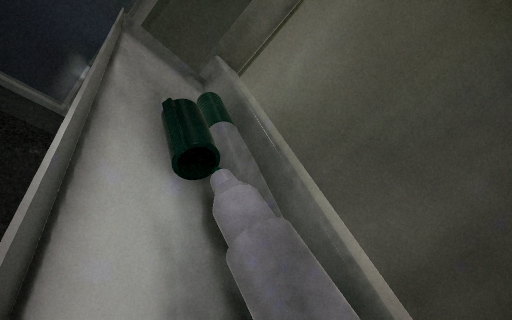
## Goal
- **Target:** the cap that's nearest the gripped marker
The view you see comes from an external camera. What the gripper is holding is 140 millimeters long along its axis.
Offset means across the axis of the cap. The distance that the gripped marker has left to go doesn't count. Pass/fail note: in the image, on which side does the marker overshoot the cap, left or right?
Right

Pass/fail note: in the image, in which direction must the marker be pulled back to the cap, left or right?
Left

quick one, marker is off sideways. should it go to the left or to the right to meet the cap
to the left

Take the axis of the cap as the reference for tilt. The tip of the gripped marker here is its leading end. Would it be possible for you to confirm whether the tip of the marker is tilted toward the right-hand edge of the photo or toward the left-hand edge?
It is tilted toward the left-hand edge.

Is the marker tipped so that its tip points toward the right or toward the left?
Its tip points toward the left.

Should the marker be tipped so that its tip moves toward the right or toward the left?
Its tip should move toward the right.

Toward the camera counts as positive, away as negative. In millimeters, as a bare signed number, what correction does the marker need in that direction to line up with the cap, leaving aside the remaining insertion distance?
-6

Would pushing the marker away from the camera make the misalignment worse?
No

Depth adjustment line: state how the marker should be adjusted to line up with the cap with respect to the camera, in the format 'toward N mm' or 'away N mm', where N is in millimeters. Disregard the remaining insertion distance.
away 6 mm
